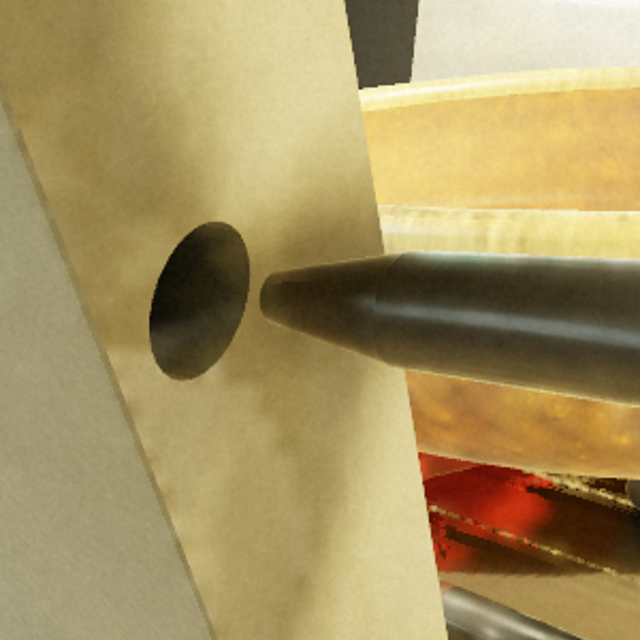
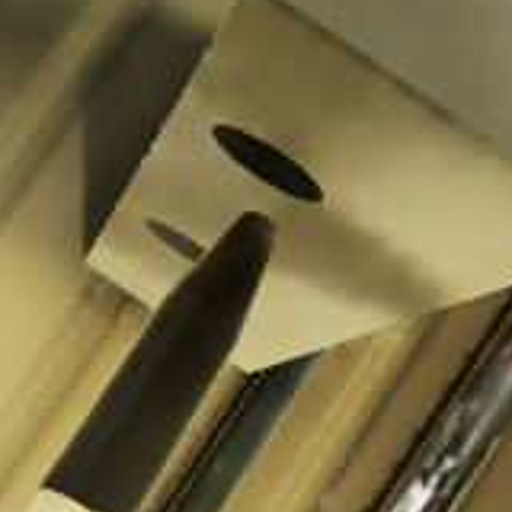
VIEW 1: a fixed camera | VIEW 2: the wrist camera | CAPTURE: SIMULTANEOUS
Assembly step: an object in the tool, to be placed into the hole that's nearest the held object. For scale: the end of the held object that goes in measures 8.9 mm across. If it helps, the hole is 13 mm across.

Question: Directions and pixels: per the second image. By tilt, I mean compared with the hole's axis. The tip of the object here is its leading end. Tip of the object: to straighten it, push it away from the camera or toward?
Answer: Toward
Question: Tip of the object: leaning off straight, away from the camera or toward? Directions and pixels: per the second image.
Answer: Away
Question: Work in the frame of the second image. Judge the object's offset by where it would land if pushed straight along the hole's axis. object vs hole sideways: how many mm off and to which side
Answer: 2.7 mm, right
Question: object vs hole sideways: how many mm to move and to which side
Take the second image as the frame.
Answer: 2.7 mm, left
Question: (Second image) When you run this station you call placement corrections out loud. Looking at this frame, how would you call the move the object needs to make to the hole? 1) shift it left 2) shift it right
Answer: 1
